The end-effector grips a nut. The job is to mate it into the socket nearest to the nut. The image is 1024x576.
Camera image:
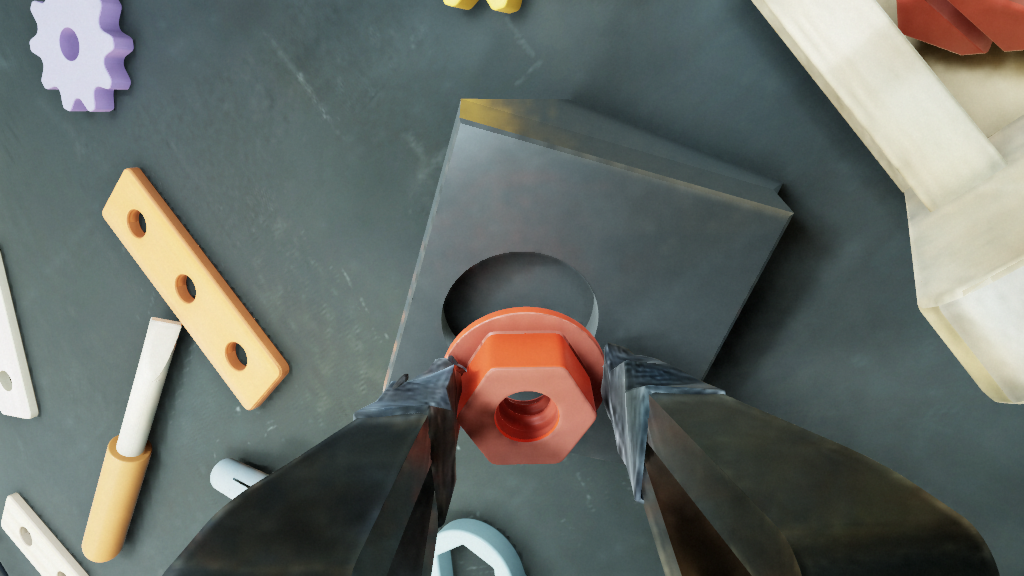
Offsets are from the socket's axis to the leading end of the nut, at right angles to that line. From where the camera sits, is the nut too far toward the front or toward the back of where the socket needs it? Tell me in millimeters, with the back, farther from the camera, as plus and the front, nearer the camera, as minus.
-2.4 mm
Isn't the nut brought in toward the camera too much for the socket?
Yes
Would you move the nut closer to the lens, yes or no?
No
